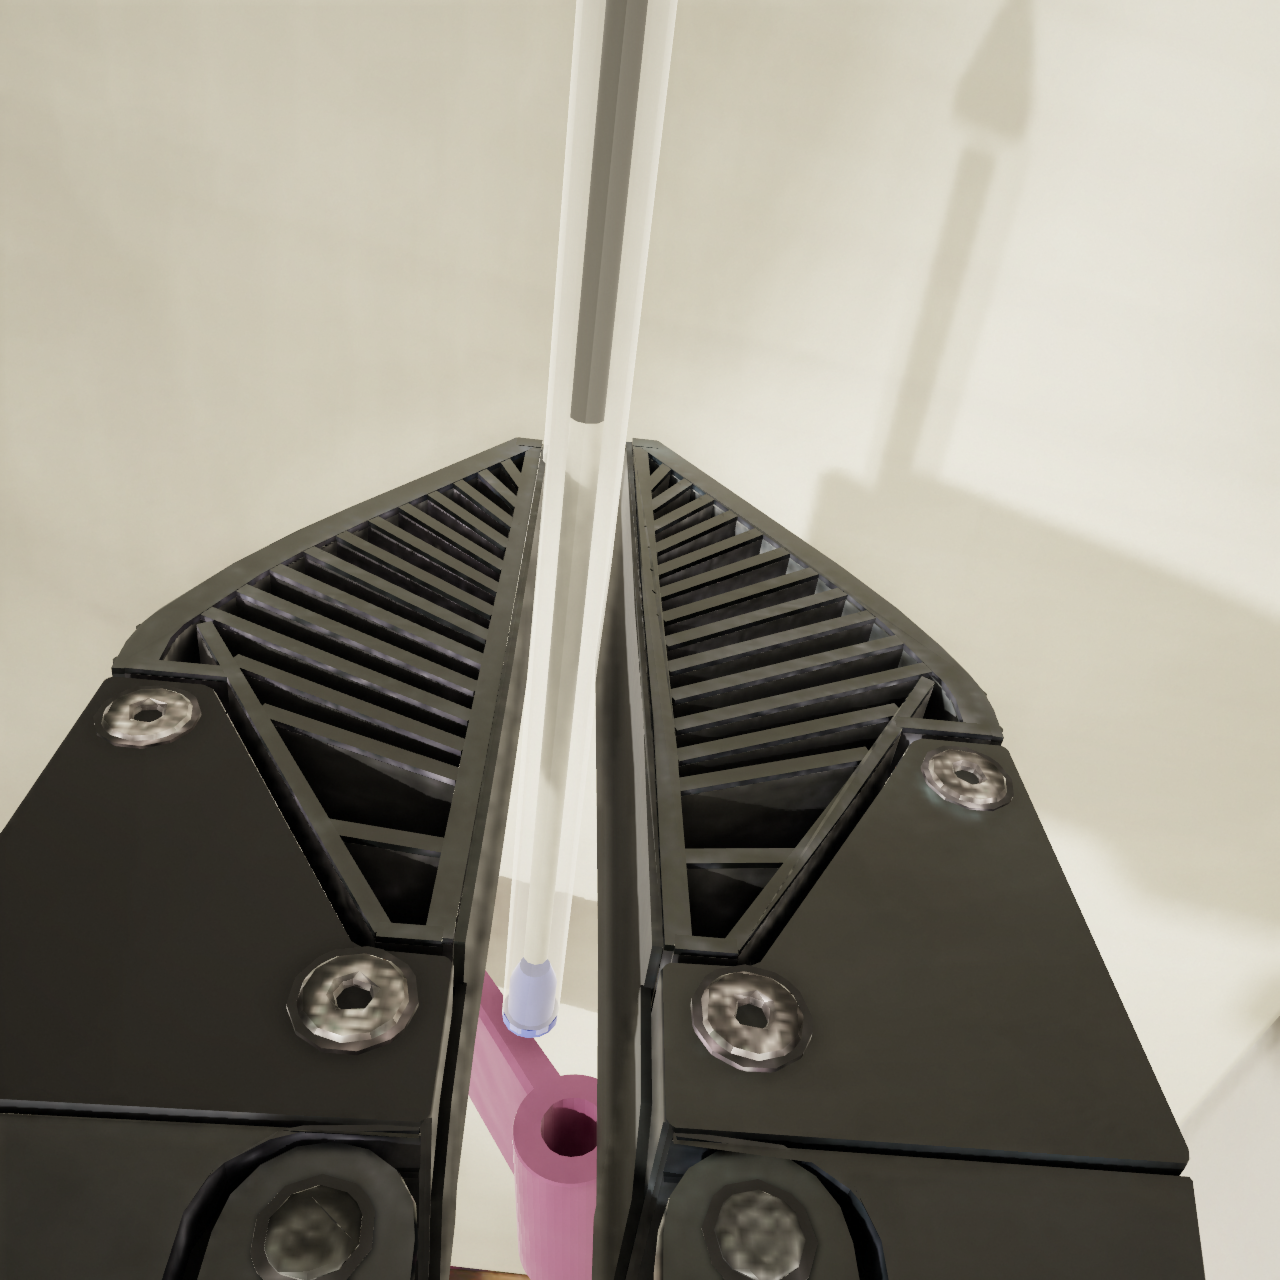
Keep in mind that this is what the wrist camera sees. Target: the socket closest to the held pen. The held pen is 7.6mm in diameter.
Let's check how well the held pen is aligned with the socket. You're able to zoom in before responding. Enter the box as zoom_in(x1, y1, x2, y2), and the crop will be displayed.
zoom_in(390, 810, 830, 1250)
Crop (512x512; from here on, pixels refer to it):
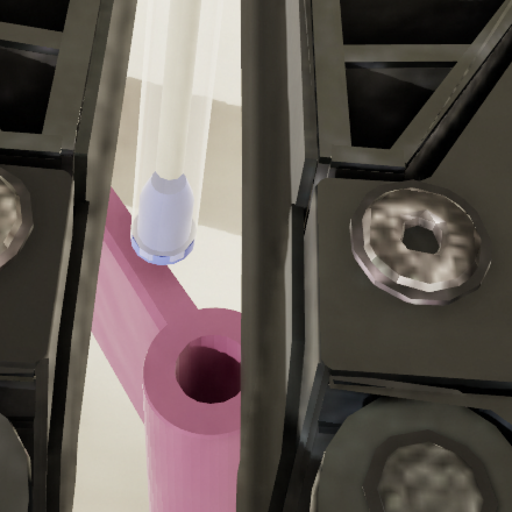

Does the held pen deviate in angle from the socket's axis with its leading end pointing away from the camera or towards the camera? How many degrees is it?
0°

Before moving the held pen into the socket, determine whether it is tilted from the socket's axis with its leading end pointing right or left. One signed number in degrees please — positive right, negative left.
-5

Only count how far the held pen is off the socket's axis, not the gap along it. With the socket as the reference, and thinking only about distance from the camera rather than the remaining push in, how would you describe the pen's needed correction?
Closer to the camera

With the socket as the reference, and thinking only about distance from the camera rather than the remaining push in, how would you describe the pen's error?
Further from the camera than the target

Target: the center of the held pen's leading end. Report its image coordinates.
(162, 243)

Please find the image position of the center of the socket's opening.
(212, 368)

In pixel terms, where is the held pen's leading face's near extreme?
(162, 271)

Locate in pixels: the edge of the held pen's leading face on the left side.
(130, 242)

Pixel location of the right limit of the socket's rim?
(250, 366)

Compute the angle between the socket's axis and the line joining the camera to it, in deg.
33°

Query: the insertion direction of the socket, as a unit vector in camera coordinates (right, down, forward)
[-0.03, 0.84, 0.55]

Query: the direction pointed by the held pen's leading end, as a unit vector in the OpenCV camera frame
[-0.12, 0.83, 0.55]

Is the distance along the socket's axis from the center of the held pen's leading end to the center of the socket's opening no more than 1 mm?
no

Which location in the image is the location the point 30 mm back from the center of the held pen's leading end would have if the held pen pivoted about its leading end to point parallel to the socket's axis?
(156, 57)

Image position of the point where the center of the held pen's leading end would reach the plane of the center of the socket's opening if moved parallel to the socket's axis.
(165, 314)
